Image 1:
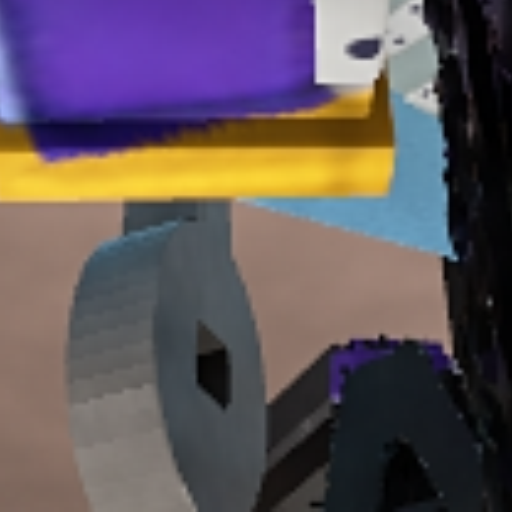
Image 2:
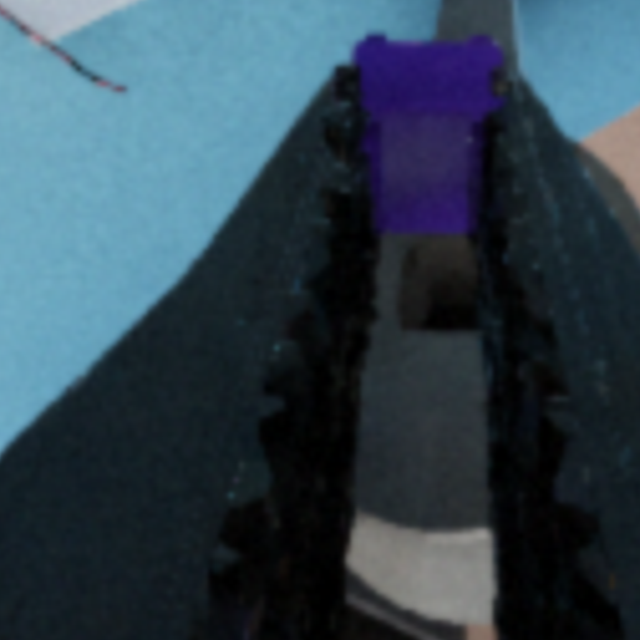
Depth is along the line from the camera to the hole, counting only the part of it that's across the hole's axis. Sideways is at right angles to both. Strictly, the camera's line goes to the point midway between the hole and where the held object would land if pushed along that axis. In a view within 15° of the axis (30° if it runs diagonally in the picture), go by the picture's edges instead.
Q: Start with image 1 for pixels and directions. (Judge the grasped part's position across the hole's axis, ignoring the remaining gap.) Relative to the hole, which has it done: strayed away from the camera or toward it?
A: toward

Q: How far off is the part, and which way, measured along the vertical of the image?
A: 7.1 mm toward the bottom

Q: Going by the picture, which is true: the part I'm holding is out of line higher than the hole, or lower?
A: lower

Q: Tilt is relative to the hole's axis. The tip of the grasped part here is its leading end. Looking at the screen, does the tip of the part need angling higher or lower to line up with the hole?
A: Lower

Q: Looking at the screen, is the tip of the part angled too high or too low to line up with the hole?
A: Too high
